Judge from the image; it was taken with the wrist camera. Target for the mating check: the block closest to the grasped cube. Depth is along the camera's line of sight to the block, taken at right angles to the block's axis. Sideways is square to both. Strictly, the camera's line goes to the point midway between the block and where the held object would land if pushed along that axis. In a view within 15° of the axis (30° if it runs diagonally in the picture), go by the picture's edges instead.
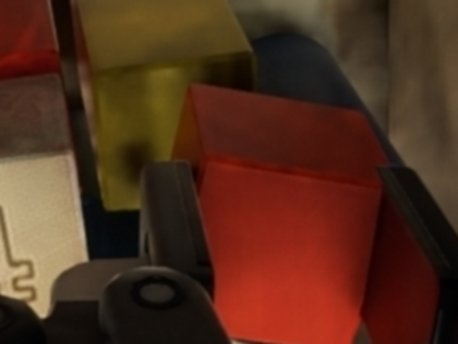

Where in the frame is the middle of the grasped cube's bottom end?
[254, 175]
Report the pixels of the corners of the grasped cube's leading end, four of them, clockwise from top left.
[187, 79], [365, 110], [316, 263], [150, 237]
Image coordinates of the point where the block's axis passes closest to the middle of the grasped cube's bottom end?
[192, 178]
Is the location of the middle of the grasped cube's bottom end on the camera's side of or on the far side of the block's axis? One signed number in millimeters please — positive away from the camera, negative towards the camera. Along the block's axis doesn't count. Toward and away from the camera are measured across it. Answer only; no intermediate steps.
+4
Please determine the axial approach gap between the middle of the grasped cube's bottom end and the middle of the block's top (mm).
15 mm
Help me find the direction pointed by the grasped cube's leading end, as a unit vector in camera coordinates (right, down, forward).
[-0.02, -0.46, 0.89]
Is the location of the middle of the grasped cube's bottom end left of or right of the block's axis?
right
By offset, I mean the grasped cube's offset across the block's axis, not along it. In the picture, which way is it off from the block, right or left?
right
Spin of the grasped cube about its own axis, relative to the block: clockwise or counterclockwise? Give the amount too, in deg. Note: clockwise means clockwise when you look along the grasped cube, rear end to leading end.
clockwise, 16.0°
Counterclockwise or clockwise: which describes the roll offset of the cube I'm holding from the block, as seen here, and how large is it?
Clockwise, 16.0°.
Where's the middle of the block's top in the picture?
[178, 136]
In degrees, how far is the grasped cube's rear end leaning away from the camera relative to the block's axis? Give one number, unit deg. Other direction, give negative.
-4.3
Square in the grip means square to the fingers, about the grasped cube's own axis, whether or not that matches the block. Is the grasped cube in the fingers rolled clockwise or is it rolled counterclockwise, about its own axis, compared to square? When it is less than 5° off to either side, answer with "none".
clockwise
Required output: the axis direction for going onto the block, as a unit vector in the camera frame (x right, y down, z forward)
[-0.10, -0.50, 0.86]
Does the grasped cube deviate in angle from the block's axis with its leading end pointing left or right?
right
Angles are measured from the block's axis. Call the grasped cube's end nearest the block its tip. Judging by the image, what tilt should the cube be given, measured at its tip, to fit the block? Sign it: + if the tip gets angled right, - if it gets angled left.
-3.7°
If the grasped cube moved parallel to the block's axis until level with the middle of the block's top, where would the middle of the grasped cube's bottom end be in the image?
[237, 134]
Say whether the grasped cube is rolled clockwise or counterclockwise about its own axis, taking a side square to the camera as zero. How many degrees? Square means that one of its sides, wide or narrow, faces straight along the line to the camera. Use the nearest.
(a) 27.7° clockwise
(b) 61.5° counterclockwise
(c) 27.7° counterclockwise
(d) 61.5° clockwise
a
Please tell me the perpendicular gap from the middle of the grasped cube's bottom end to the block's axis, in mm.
10 mm
